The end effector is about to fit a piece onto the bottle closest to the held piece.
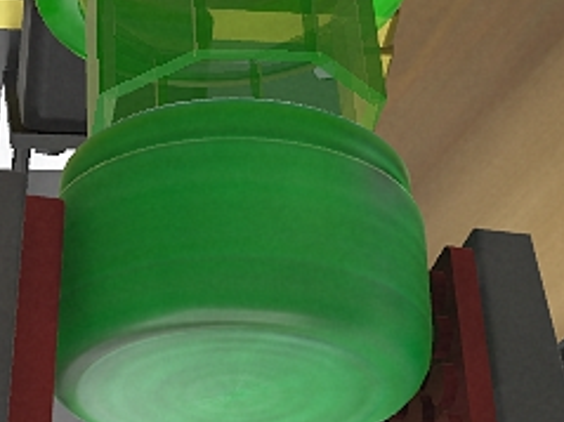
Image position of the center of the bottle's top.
[236, 127]
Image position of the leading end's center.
[235, 188]
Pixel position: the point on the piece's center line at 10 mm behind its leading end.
[234, 304]
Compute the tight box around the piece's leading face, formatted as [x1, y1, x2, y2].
[61, 95, 410, 267]
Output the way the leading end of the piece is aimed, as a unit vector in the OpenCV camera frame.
[-0.01, -0.78, 0.63]
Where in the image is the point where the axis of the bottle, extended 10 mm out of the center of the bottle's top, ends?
[245, 241]
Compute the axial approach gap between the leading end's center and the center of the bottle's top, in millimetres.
3.5
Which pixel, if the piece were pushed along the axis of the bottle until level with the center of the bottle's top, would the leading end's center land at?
[232, 149]
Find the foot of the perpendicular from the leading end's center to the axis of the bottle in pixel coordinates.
[239, 166]
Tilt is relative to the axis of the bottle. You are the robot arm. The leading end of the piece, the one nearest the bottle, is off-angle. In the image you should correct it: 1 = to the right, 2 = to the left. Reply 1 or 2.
2
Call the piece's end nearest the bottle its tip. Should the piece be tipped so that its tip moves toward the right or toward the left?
Its tip should move toward the left.
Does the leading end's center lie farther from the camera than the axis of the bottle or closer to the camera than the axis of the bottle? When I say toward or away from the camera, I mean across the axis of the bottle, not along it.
farther
